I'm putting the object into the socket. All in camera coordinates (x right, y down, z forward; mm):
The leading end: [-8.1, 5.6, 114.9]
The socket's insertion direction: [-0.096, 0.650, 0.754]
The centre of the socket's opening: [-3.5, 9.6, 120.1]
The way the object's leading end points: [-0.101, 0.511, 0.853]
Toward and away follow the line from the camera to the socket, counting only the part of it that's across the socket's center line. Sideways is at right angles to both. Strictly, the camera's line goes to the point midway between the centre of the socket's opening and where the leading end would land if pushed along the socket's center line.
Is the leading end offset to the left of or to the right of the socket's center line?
Left
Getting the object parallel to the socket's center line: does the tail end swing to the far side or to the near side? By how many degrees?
10° to the far side
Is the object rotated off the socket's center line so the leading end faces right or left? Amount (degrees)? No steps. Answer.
1° left
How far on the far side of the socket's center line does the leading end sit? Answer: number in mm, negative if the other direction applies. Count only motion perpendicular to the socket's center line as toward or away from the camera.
-0.6
